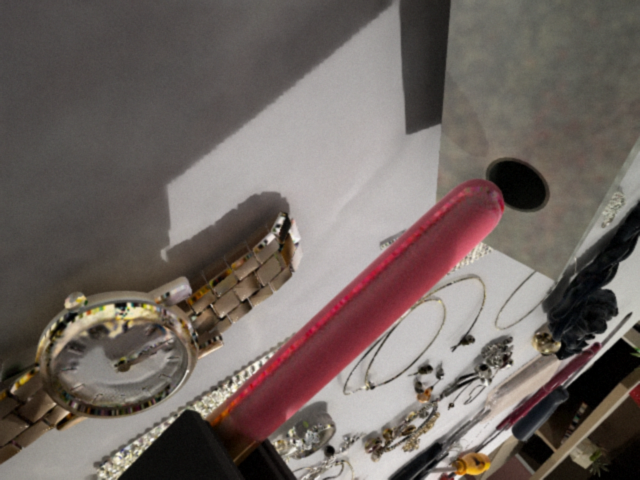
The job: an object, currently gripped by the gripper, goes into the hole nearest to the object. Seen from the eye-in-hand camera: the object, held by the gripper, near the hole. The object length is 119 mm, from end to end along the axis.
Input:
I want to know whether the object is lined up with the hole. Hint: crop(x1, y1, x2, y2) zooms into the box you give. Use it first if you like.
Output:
crop(330, 80, 610, 360)
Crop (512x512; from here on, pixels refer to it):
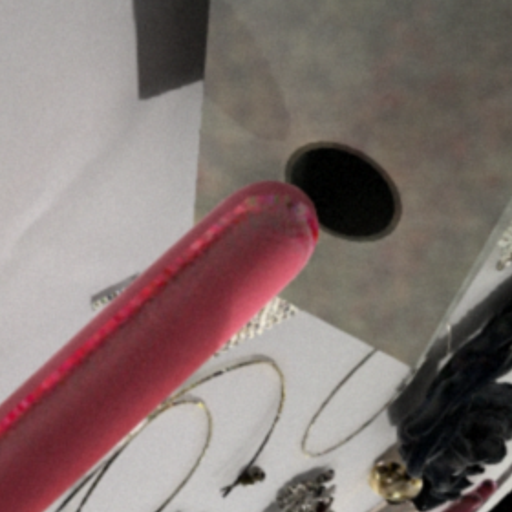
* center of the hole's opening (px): [340, 193]
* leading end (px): [303, 197]
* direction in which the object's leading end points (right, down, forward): [0.74, -0.67, 0.02]
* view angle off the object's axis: 69.8°
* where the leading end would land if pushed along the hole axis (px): [320, 175]
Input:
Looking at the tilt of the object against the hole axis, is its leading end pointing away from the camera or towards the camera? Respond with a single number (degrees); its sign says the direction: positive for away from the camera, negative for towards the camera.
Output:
-15.5
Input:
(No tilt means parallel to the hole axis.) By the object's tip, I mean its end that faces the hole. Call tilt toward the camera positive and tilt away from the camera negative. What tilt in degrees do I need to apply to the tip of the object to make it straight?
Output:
-15.5°
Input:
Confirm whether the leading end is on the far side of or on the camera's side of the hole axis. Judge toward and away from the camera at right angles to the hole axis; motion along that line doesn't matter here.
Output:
camera's side
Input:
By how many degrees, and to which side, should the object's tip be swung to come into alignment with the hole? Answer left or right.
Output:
10.1 degrees, left
